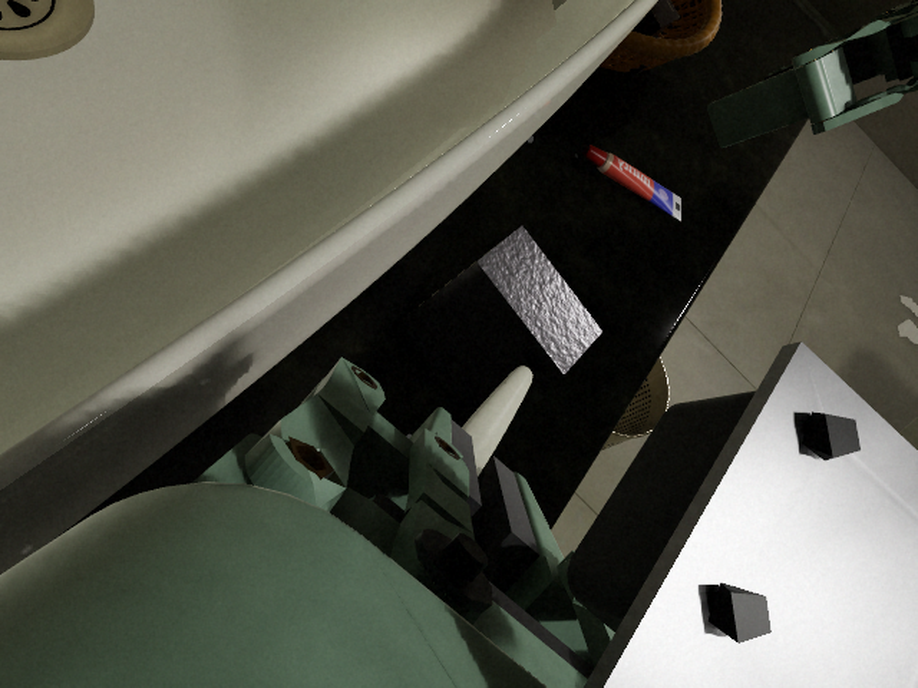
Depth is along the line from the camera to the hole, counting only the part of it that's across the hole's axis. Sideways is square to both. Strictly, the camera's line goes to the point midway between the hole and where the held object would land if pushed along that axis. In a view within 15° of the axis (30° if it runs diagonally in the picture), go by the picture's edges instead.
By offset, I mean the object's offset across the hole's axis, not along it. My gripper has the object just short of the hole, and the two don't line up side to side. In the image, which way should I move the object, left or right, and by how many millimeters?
Left, 1.1 mm
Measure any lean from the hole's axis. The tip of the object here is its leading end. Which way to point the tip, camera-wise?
Toward the camera.
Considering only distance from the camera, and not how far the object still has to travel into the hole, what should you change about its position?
Move it farther from the camera
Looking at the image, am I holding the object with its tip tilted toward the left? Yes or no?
Yes
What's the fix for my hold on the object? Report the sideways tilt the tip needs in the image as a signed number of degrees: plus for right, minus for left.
6°
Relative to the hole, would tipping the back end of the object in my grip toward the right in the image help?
No
